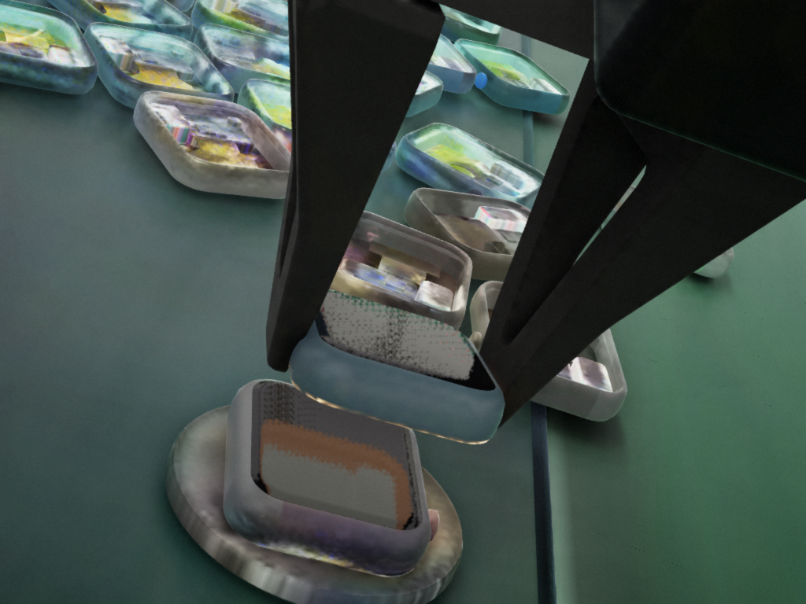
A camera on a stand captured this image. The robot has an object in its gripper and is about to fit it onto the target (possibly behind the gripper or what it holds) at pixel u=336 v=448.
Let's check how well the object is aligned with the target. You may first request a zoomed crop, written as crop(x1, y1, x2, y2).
crop(120, 204, 520, 604)
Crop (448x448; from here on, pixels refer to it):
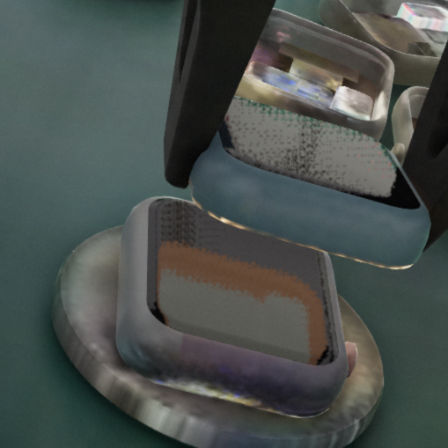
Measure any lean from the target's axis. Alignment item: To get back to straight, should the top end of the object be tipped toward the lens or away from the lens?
The top end should be tipped 12° toward the lens.
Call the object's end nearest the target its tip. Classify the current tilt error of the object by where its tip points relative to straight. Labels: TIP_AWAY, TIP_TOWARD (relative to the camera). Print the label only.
TIP_TOWARD
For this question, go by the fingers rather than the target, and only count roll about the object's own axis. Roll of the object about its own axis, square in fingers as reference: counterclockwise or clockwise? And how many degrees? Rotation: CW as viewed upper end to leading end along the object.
clockwise, 1°
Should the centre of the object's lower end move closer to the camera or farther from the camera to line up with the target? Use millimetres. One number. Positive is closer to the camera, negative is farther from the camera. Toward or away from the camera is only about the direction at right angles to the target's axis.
1.6
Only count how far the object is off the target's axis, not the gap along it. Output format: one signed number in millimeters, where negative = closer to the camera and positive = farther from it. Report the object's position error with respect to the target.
1.6
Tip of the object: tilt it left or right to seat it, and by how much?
Left by 3°
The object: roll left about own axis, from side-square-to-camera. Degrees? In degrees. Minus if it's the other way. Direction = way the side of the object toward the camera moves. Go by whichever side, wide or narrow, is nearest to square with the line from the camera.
-13
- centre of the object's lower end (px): [292, 200]
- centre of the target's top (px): [241, 274]
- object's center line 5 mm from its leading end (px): [302, 171]
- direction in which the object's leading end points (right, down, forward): [-0.32, 0.92, 0.22]
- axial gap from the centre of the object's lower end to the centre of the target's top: 15.3 mm
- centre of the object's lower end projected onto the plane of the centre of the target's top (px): [260, 276]
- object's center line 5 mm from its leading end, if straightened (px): [303, 174]
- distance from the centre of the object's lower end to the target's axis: 3.3 mm
